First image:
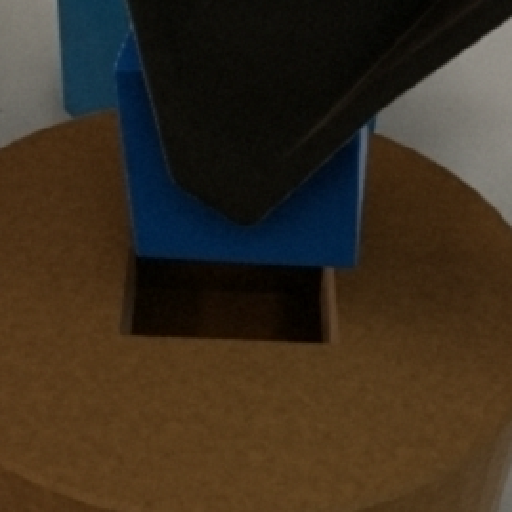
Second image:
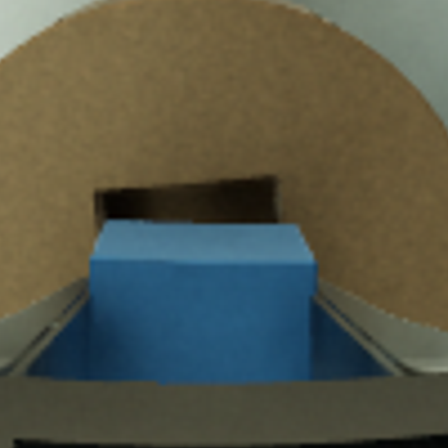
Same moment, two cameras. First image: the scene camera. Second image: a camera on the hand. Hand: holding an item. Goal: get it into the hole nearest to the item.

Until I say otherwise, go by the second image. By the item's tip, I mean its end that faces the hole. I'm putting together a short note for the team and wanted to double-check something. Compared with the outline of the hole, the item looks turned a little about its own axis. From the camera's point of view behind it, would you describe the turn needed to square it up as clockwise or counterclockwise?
Counterclockwise
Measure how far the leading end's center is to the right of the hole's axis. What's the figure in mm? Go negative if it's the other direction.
+1
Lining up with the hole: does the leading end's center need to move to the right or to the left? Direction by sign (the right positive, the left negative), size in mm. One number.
-1
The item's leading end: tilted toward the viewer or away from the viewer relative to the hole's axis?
away
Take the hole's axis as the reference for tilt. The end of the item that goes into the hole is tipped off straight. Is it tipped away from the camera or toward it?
away
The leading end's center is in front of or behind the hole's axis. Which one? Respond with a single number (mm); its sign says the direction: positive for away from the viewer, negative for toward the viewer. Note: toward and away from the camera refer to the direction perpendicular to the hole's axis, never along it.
+3
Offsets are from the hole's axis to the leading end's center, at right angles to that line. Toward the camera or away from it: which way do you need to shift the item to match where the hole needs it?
Toward
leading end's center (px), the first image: (258, 200)
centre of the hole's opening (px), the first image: (231, 270)
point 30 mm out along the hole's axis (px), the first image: (241, 94)
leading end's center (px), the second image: (199, 310)
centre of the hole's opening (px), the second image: (194, 269)
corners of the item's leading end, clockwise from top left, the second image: (105, 219), (297, 223), (292, 395), (101, 391)
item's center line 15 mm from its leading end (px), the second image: (200, 336)
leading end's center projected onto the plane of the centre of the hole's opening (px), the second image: (198, 286)
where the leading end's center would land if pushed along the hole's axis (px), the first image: (253, 269)
